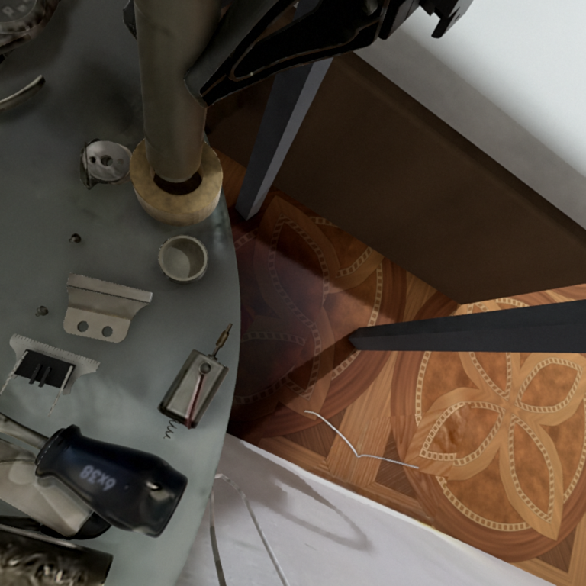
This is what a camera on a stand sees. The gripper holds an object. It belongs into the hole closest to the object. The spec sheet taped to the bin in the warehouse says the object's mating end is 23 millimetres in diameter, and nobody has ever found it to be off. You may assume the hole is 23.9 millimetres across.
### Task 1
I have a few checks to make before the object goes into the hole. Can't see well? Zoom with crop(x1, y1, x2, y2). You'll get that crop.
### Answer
crop(50, 0, 290, 240)
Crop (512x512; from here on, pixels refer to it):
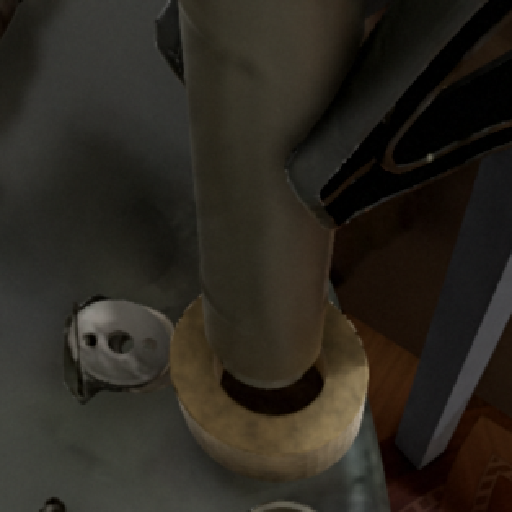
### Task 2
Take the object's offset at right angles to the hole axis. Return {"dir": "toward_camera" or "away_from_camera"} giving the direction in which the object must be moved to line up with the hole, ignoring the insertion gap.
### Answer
{"dir": "toward_camera"}
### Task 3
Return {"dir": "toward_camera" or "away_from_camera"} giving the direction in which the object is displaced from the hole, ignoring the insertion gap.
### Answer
{"dir": "away_from_camera"}
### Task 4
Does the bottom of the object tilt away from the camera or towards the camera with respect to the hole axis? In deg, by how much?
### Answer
towards, 8°
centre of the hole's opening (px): [271, 364]
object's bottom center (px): [264, 351]
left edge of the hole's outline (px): [213, 363]
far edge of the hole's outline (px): [266, 312]
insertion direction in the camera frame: [-0.26, 0.15, 0.95]
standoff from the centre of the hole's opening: 2.3 mm
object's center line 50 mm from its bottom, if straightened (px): [247, 194]
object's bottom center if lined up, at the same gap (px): [271, 359]
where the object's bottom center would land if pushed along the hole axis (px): [264, 356]
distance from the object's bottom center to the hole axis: 2.2 mm
